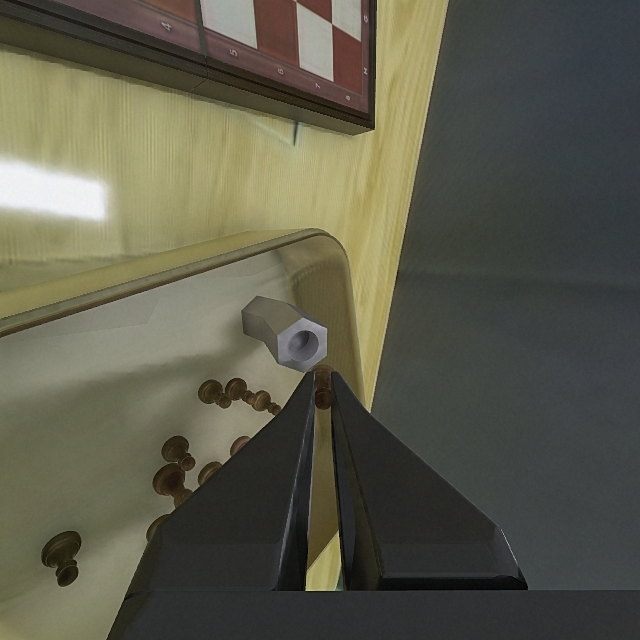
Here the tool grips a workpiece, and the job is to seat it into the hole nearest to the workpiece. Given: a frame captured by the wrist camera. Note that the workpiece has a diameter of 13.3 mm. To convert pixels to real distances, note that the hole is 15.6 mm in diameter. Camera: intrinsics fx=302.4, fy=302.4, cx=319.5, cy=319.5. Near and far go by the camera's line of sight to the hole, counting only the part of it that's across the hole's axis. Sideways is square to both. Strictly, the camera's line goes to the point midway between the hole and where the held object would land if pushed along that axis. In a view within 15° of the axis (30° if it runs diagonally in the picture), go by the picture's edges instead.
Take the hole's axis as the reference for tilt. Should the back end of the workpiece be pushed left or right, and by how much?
Right, 19°
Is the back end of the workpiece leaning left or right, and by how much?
Left, 19°
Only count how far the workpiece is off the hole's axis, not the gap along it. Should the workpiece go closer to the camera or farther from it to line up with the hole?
Closer
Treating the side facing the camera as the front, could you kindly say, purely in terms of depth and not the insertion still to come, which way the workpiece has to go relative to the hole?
Toward the front
